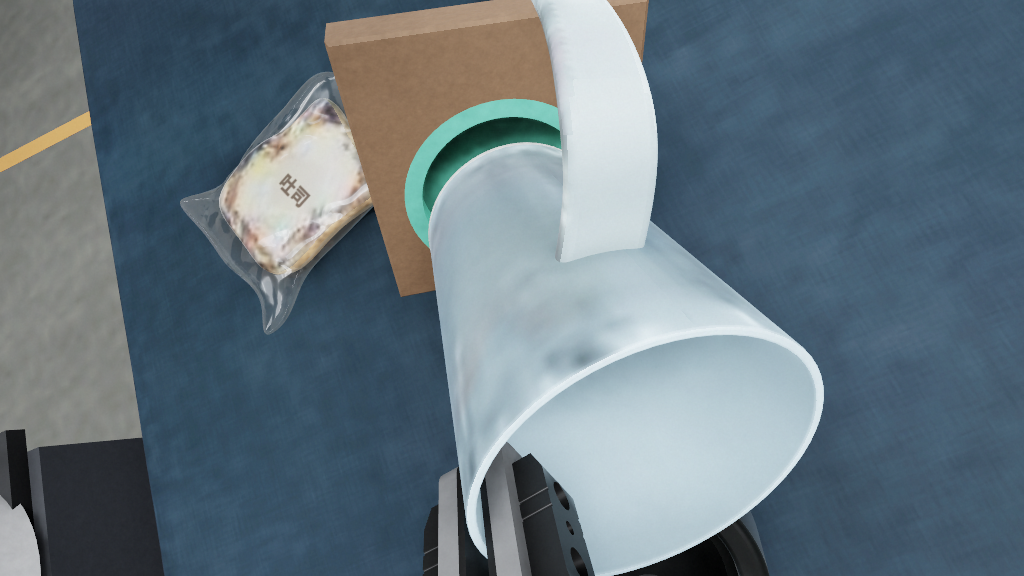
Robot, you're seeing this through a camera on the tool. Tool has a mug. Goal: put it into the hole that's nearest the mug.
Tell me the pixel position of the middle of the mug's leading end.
(517, 228)

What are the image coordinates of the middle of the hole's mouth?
(505, 194)

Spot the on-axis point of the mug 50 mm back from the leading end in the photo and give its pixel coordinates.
(563, 312)

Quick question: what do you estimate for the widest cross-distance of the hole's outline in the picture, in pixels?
165 px

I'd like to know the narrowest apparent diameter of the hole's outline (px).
136 px

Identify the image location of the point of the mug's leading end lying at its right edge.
(598, 194)

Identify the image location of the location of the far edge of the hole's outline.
(525, 252)

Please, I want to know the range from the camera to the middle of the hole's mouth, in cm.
21.6 cm

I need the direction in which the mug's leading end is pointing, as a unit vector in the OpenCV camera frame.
[-0.25, -0.56, 0.79]

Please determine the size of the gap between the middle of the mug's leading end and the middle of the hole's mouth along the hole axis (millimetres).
26.5 mm

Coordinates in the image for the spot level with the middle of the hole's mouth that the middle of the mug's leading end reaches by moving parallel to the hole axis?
(502, 186)

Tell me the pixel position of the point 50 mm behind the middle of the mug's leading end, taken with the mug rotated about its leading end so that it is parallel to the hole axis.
(553, 333)

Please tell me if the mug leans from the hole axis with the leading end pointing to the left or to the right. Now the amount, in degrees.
left, 5.2°

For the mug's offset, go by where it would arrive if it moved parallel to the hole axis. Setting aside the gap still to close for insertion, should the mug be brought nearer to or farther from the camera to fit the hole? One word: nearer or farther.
farther

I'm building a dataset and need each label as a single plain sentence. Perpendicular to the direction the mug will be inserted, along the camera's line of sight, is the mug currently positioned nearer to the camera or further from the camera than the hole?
It is positioned nearer to the camera.

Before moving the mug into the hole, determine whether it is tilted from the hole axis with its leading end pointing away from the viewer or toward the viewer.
away

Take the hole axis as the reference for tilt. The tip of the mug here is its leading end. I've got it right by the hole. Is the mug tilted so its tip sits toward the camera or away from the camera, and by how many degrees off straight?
Tip away from the camera, 7.3°

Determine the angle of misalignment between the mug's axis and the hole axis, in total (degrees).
8.9°
